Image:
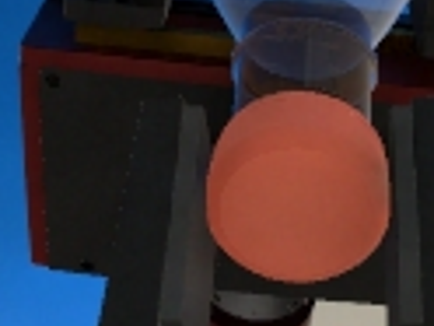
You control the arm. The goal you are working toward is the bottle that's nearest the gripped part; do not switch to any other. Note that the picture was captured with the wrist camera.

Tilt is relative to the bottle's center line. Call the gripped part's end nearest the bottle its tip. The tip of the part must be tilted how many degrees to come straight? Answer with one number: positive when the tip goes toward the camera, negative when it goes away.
+25°

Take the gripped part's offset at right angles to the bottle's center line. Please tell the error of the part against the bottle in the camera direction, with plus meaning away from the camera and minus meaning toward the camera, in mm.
-4.3 mm

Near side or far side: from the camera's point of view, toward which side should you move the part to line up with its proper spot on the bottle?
Far side

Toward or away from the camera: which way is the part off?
Toward the camera
